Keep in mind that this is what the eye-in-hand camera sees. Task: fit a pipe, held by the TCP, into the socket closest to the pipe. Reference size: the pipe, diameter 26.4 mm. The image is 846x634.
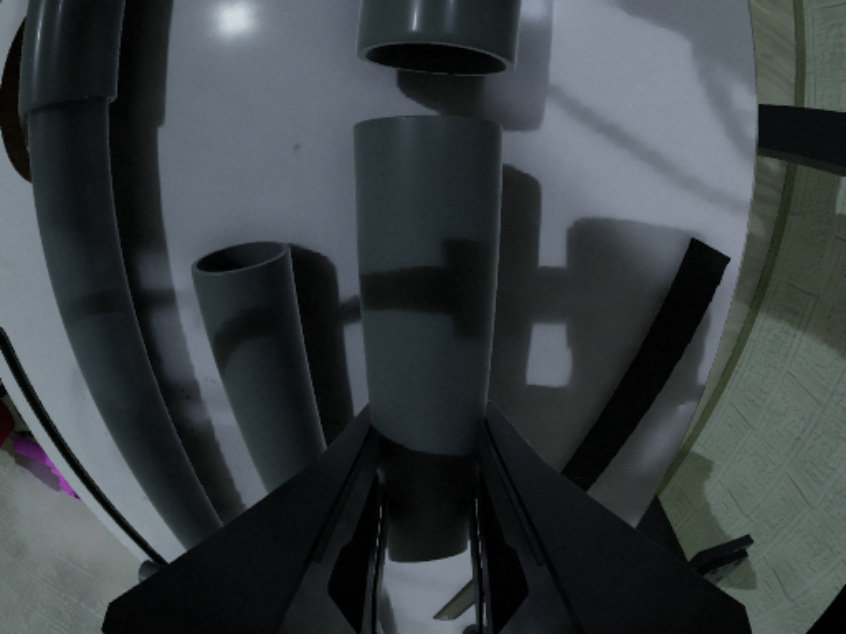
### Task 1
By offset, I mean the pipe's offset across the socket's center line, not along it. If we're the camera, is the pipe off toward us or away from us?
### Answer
toward us
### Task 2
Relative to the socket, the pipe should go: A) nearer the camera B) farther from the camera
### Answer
B
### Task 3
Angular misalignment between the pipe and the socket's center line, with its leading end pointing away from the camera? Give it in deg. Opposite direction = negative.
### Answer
4
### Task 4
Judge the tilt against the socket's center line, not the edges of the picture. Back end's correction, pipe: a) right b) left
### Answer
b
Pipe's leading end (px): (427,123)
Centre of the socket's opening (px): (435,59)
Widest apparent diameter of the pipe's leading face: 150 px
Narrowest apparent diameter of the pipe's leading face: 15 px
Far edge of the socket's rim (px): (434,71)
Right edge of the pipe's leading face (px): (501,126)
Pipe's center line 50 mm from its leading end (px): (427,371)
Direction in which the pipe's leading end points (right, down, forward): [-0.01, -0.92, -0.40]
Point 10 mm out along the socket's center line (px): (431,105)
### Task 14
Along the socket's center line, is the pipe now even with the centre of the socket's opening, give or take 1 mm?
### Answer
No
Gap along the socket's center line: 14 mm
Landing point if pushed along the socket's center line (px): (434,47)
